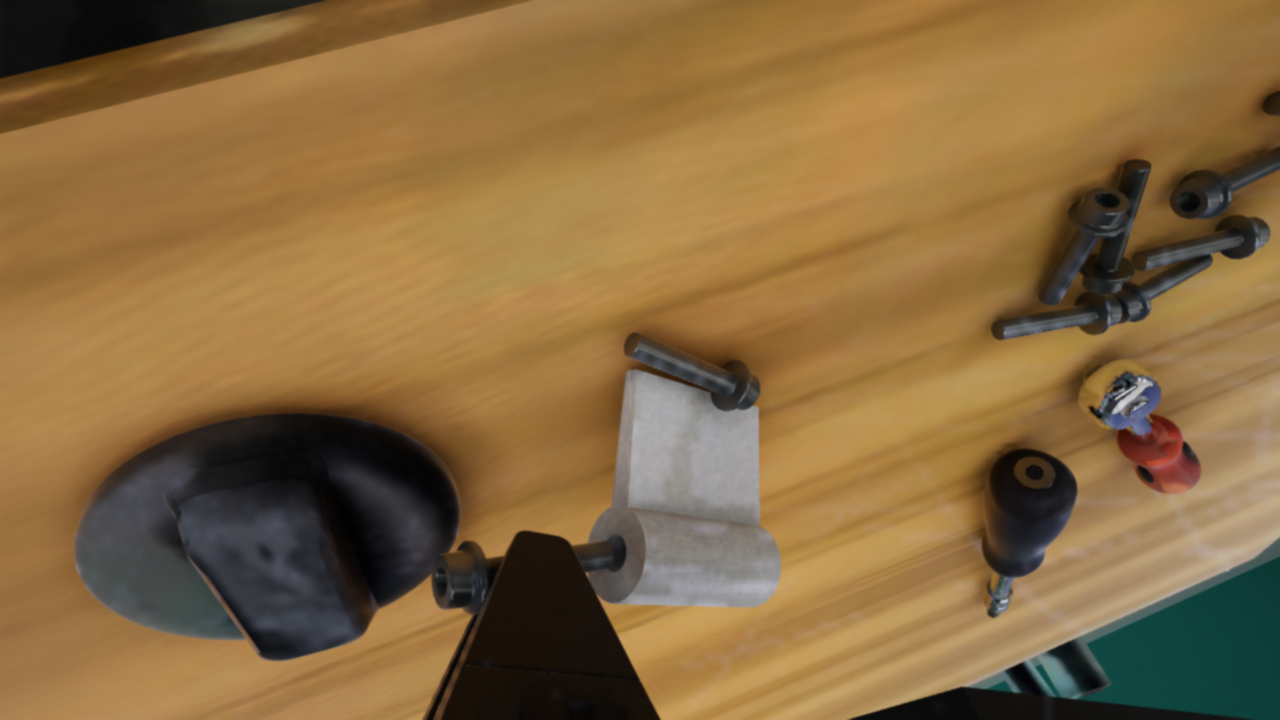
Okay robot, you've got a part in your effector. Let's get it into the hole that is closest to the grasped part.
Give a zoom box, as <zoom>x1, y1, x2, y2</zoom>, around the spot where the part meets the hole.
<zoom>550, 500, 650, 600</zoom>
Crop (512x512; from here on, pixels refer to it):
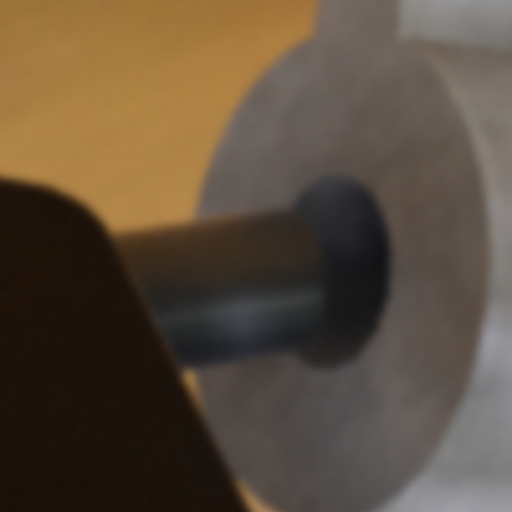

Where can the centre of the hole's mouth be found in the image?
(330, 271)

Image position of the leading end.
(292, 278)

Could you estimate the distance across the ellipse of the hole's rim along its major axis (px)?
195

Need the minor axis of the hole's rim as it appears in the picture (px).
118

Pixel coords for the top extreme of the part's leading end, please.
(287, 206)

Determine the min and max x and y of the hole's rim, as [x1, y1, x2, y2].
[271, 175, 391, 370]

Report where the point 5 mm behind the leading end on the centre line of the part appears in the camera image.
(191, 294)

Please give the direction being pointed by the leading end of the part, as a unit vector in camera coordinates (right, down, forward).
[0.78, 0.04, 0.62]

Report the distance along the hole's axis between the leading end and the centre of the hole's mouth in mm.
2.1 mm

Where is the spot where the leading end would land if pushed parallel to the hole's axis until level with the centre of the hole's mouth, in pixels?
(331, 281)

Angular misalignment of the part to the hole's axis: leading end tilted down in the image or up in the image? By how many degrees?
11 degrees up

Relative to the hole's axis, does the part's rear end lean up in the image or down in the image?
down

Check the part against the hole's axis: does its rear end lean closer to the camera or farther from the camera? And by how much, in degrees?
3 degrees farther
